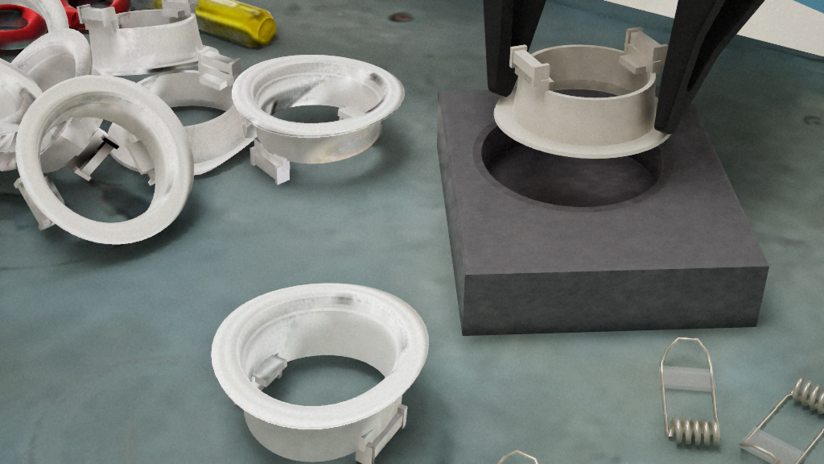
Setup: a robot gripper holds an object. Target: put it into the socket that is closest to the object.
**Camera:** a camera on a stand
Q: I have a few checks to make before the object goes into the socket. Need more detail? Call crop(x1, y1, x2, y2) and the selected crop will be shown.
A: crop(320, 0, 730, 410)
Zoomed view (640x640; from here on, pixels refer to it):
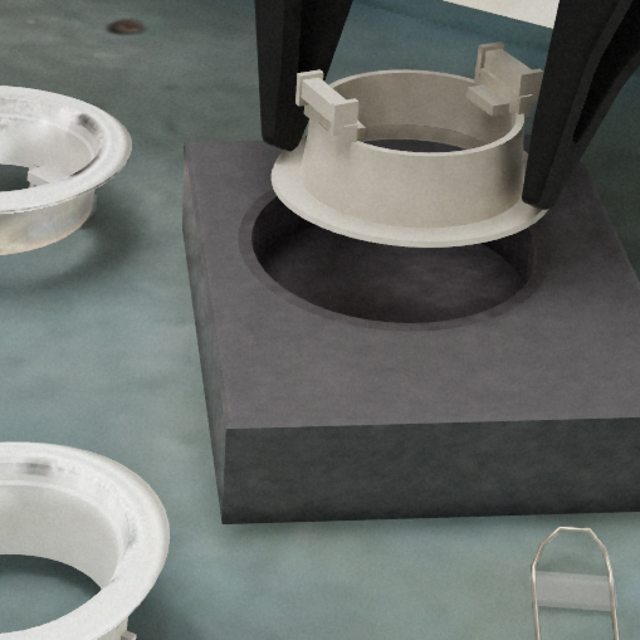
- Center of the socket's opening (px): x=393, y=242
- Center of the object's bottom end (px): x=410, y=185
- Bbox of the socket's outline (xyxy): [252, 170, 537, 322]
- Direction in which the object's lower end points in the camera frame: [-0.01, 0.86, 0.52]
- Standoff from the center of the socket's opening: 15 mm
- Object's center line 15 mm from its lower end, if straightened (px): x=416, y=126
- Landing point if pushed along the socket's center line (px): x=405, y=241
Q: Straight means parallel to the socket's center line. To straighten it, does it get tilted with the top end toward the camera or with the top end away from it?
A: Top toward
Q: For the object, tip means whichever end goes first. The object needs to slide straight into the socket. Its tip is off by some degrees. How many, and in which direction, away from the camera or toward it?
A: 5 degrees, toward the camera.
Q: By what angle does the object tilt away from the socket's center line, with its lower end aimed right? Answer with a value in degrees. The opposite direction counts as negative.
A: 1
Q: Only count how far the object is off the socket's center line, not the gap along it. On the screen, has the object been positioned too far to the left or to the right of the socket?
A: It has been positioned too far to the right.
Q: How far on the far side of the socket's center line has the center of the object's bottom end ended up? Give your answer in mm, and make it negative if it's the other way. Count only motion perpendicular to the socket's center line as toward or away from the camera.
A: 1
